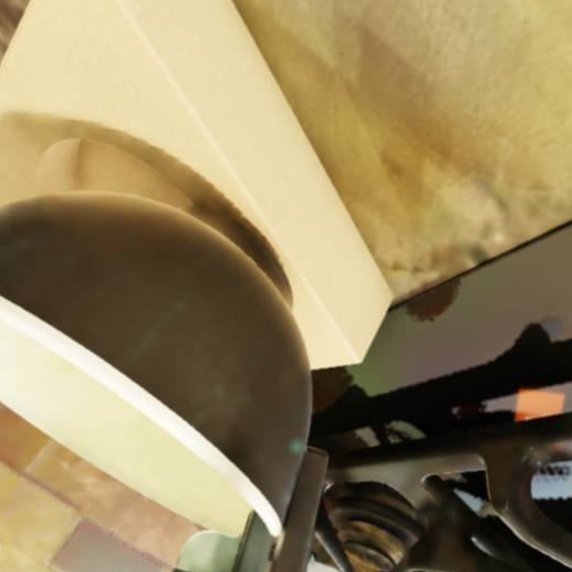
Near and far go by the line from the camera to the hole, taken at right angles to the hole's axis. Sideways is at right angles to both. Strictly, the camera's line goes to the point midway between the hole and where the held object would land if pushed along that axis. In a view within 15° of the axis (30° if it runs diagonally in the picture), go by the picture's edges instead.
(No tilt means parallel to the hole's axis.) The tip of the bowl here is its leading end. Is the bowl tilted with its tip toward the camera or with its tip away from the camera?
It's tilted 5° with its tip toward the camera.
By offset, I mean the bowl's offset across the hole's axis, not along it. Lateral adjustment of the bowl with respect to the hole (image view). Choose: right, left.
Left
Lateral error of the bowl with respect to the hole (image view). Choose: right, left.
Right
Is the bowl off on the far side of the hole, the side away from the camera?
No
